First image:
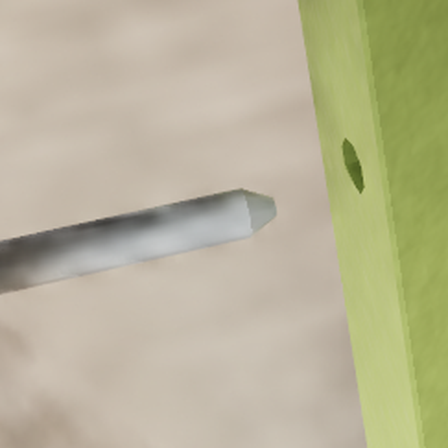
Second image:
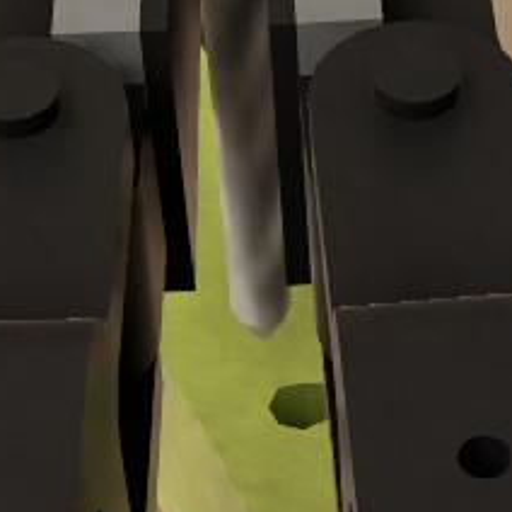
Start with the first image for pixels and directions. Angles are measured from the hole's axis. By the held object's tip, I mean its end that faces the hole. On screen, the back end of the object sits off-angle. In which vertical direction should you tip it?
Down
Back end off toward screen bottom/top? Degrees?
Toward screen top, 4°
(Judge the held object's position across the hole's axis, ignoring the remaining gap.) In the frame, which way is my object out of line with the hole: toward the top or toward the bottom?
bottom
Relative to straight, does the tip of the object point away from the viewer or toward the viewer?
toward
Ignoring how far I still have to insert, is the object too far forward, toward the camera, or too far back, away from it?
It's too far forward.
